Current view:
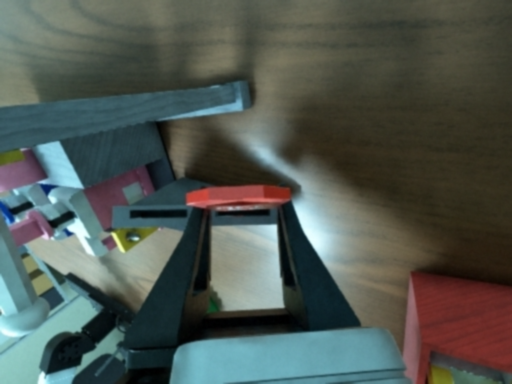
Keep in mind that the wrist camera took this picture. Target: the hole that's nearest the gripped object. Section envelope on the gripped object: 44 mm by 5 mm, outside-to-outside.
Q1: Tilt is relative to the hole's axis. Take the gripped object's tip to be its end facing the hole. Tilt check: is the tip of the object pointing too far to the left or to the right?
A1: right
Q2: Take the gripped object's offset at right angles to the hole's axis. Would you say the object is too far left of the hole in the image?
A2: No
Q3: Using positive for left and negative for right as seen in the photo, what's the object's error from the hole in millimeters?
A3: -3 mm
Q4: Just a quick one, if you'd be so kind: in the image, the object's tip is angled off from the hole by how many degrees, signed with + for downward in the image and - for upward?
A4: +3°
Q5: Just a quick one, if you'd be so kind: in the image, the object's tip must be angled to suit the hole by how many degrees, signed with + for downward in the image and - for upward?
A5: -3°
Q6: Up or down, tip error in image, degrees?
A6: Down 3°
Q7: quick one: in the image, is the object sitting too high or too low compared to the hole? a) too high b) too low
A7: a
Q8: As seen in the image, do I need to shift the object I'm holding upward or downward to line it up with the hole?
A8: downward
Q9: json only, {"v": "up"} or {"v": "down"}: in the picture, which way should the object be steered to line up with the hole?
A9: {"v": "down"}
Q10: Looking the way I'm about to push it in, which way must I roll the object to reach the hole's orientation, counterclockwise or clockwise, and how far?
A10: Clockwise, 2°.
